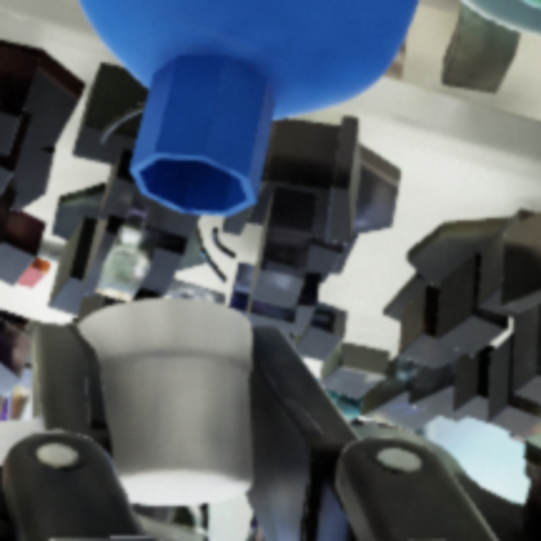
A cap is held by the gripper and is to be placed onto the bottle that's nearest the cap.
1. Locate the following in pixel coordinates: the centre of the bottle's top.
x=192, y=185
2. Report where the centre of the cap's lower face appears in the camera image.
x=162, y=329
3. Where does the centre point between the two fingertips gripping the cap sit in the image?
x=155, y=381
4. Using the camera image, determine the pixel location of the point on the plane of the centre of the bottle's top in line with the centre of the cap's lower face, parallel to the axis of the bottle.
x=193, y=186
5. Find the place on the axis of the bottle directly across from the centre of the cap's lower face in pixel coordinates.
x=161, y=329
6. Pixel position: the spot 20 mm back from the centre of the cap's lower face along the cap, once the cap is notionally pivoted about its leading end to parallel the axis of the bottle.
x=133, y=462
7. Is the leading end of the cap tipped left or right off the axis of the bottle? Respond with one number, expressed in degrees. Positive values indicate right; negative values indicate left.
-15
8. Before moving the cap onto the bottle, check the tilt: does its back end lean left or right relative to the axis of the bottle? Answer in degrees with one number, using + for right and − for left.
15
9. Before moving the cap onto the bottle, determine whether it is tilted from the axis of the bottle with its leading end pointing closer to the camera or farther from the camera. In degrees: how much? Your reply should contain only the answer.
farther, 1°
